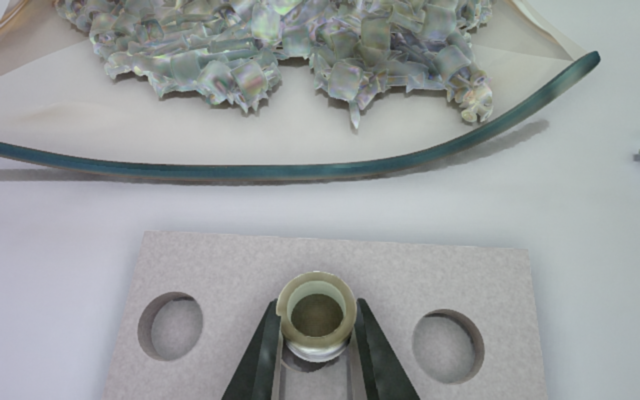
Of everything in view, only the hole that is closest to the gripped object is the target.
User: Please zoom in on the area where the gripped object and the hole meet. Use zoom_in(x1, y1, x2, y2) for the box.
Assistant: zoom_in(250, 220, 430, 400)
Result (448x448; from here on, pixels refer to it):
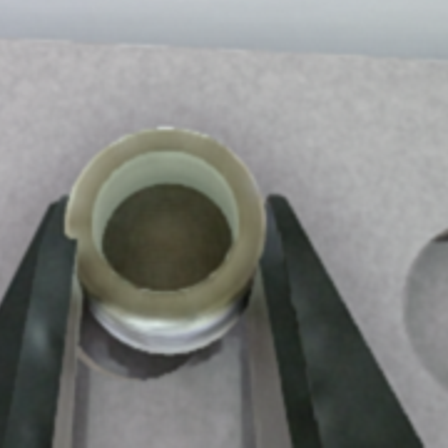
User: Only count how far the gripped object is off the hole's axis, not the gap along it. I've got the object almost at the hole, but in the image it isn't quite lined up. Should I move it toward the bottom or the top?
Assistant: bottom
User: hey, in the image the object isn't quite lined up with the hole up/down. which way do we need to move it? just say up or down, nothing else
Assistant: down
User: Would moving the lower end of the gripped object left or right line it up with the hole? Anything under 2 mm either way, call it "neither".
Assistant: Left
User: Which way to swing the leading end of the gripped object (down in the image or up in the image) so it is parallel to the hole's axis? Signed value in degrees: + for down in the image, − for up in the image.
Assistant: -12
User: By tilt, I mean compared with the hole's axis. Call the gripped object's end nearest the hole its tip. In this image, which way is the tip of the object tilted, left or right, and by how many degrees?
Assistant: Left, 3 degrees
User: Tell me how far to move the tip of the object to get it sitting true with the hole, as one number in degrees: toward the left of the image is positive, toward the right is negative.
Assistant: -3°
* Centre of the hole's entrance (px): (136, 286)
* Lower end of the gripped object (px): (169, 267)
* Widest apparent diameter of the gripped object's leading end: 174 px
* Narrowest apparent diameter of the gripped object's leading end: 170 px
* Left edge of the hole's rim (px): (50, 286)
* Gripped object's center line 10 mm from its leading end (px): (165, 226)
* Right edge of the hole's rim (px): (222, 286)
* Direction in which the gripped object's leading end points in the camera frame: [0.02, 0.57, 0.82]
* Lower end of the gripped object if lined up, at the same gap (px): (127, 280)
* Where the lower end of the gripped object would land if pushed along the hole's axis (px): (174, 274)
